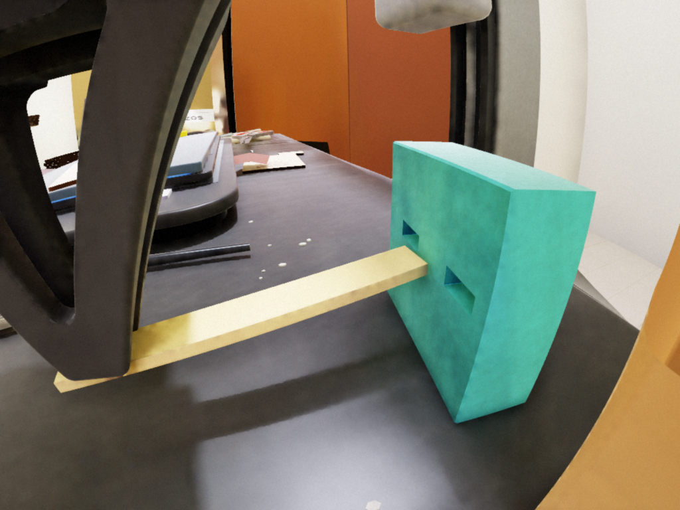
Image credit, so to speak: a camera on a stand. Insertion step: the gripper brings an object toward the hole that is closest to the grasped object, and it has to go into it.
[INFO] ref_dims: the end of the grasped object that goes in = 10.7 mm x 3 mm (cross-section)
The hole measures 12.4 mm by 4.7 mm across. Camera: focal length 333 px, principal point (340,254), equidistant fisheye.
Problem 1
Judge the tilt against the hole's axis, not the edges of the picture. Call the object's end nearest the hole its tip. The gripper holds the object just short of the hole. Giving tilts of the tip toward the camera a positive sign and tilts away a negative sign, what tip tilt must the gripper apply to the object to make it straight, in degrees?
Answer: +12°
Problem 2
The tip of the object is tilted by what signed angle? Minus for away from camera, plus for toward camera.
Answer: -12°
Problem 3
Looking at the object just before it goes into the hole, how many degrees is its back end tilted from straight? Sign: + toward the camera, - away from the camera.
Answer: +12°
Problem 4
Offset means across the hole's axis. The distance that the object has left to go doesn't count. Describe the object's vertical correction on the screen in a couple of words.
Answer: Move it up
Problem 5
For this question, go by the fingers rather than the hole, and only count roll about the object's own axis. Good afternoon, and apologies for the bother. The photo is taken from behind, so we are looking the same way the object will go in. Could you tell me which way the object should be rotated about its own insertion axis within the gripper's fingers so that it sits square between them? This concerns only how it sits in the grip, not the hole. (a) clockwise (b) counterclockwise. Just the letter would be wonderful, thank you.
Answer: b
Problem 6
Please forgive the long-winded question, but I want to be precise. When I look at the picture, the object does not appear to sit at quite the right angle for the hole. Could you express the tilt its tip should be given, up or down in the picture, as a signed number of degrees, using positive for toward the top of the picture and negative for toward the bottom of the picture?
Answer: -11°
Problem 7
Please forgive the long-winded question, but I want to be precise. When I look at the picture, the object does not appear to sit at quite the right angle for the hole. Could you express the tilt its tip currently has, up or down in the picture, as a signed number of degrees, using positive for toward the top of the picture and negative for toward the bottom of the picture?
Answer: +11°
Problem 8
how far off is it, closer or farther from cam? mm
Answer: closer, 6 mm
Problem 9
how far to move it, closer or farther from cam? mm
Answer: farther, 6 mm
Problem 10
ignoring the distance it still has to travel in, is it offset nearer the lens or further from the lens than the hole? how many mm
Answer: nearer the lens, 6 mm
